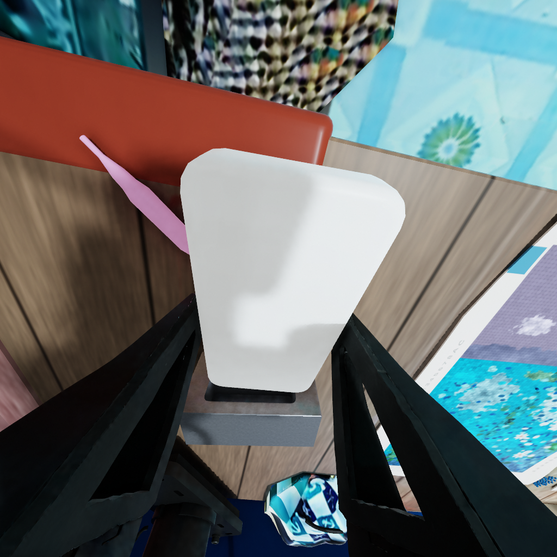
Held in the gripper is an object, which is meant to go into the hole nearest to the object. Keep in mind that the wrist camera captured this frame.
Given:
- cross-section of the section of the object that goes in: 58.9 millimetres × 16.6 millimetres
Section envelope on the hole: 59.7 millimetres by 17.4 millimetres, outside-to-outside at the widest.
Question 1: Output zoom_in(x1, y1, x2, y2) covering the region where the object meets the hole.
zoom_in(80, 150, 420, 490)
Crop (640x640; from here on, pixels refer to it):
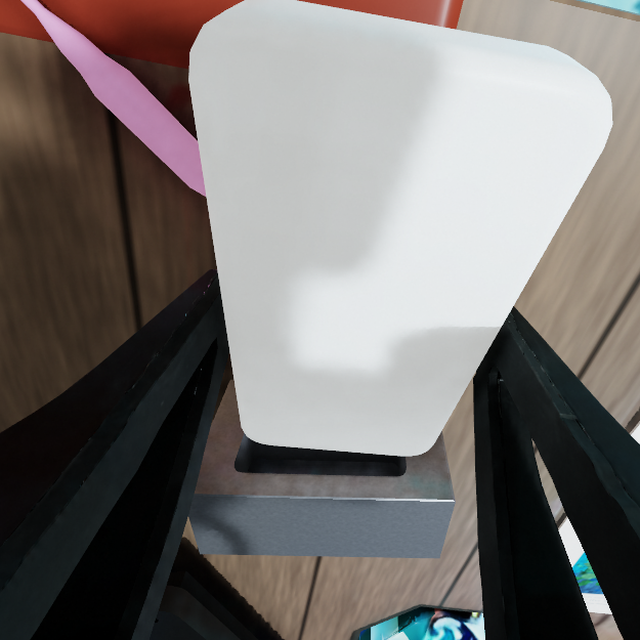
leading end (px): (339, 427)
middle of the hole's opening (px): (322, 450)
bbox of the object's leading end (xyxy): [255, 397, 415, 459]
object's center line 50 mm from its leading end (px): (358, 337)
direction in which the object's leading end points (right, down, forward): [-0.15, 0.75, 0.64]
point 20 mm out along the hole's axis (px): (322, 412)
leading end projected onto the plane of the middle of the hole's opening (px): (338, 461)

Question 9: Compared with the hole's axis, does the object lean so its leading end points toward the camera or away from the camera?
away

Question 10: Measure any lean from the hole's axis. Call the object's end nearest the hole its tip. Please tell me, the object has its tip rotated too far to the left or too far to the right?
Too far to the left.

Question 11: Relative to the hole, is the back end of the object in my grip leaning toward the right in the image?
Yes

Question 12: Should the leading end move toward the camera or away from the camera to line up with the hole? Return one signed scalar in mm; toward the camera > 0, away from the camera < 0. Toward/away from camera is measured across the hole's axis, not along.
-5

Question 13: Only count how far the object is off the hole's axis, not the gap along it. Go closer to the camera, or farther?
Farther.
